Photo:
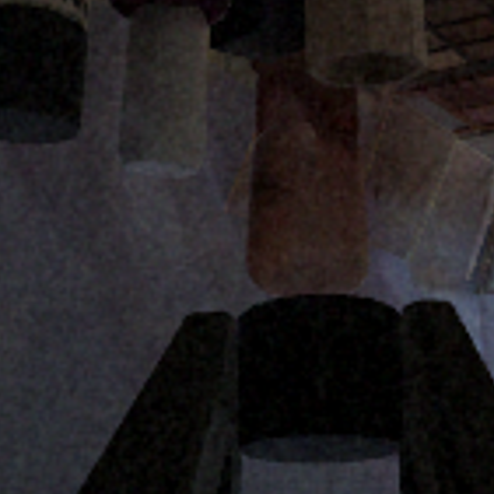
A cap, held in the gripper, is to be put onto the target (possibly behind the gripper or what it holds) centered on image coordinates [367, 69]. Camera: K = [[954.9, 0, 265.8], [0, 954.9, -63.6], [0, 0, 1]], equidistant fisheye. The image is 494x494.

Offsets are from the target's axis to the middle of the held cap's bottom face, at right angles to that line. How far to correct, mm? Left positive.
-6 mm
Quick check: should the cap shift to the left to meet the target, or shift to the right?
It should shift to the right.
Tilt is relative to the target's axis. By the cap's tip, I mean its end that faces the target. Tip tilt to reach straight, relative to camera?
14° toward the camera.
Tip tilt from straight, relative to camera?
14° away from the camera.
